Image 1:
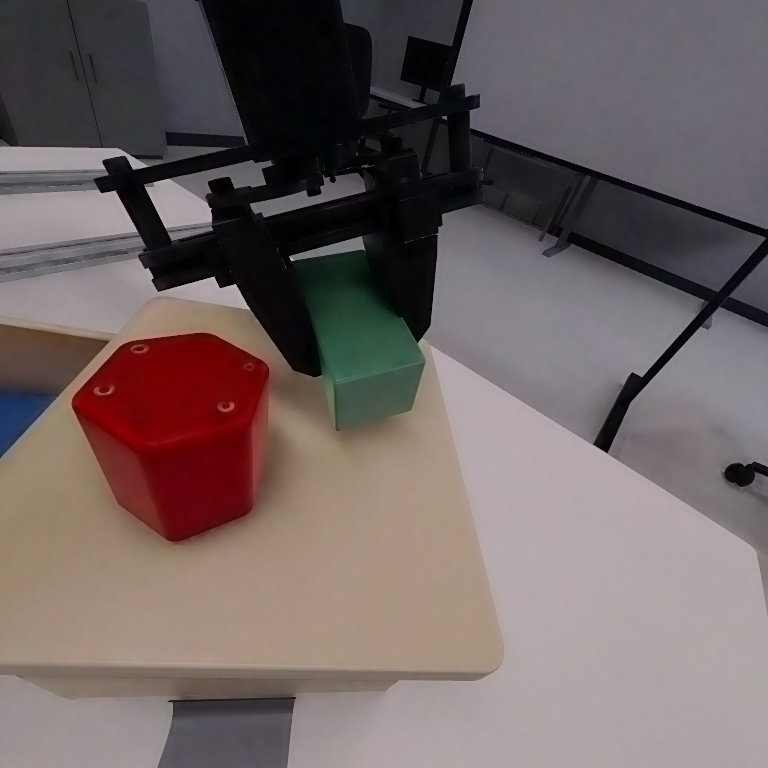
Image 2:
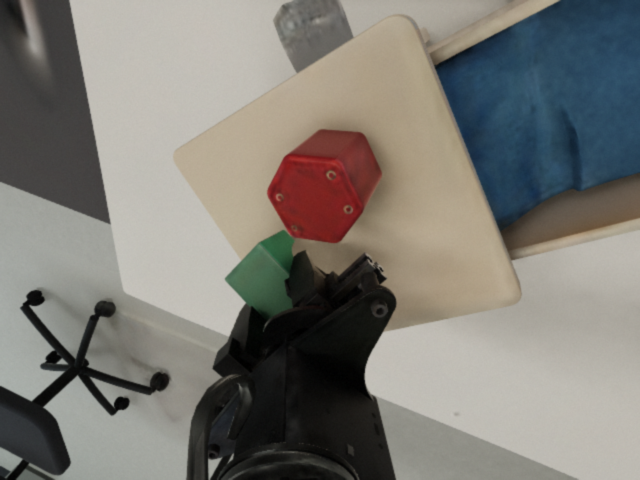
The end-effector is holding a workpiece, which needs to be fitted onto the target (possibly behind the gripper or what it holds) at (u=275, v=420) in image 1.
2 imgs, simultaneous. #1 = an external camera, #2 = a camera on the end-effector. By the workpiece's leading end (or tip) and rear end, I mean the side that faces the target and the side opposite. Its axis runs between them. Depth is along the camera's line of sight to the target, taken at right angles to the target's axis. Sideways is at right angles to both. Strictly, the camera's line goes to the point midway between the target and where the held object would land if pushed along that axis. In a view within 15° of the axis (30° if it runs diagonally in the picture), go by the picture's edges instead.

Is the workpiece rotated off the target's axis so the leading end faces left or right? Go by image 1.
right

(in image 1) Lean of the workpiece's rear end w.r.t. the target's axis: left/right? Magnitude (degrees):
left, 9°

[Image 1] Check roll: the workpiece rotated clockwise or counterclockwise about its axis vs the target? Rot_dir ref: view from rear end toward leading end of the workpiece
counterclockwise

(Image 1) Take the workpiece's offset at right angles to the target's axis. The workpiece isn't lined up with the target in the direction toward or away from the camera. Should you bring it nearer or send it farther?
Nearer

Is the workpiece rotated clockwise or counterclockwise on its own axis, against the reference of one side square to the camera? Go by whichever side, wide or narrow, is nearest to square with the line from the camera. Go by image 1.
counterclockwise

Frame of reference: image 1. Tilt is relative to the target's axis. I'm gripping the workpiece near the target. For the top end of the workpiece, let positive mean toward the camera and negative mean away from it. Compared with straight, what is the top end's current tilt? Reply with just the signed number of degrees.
12

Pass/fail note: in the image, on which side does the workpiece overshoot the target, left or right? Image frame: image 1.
Right
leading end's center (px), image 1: (350, 361)
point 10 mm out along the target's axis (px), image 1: (276, 402)
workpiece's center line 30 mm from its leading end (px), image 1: (349, 304)
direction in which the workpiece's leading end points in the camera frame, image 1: [-0.07, 0.59, 0.81]
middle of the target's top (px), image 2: (336, 225)
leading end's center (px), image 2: (304, 284)
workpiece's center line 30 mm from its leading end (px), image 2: (284, 306)
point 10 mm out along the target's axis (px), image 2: (331, 234)
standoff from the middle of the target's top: 19.4 mm
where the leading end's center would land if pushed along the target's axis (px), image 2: (315, 265)
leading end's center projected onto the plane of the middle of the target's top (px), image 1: (343, 395)

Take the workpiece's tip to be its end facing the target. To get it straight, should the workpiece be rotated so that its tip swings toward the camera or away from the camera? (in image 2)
Toward the camera

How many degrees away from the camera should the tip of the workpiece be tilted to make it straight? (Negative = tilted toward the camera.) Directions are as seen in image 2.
-14°
